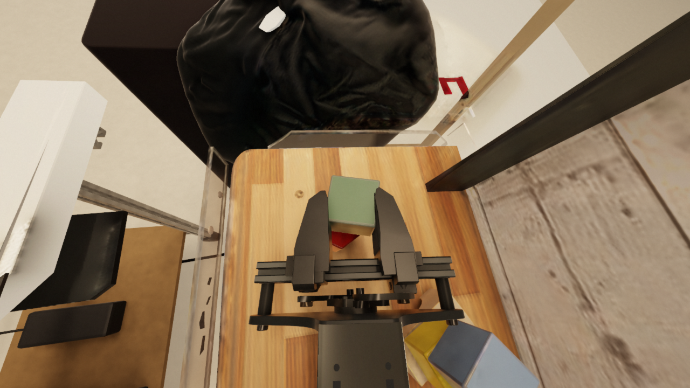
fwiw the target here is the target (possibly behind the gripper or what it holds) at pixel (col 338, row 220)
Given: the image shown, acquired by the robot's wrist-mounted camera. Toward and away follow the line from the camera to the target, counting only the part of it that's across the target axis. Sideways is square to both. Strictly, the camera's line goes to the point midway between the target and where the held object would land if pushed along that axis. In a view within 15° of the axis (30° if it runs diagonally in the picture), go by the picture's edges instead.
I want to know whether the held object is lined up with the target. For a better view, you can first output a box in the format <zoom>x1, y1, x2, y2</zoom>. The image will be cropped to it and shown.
<zoom>280, 170, 400, 290</zoom>
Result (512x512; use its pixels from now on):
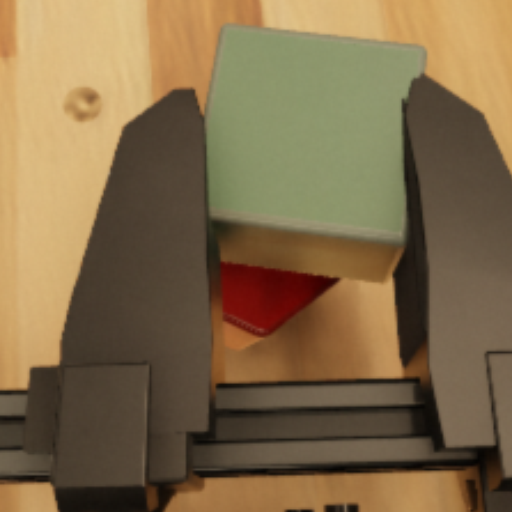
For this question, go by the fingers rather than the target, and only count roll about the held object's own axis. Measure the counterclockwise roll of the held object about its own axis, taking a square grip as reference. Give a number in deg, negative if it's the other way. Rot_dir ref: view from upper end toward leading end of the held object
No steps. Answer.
-10
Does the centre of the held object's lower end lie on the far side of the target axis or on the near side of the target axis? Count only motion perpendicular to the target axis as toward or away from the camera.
Far side
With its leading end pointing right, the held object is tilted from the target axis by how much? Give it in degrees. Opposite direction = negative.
10
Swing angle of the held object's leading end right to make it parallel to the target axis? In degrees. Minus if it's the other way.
-10
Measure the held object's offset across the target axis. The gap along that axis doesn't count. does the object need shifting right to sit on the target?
no
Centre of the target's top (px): [250, 215]
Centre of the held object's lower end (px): [308, 186]
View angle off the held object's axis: 17°
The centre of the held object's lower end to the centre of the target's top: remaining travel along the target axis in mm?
Can't tell exactly from nearly end-on: about 7 to 24 mm. A look from the side would settle it.
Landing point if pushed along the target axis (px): [292, 211]
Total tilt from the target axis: 11°
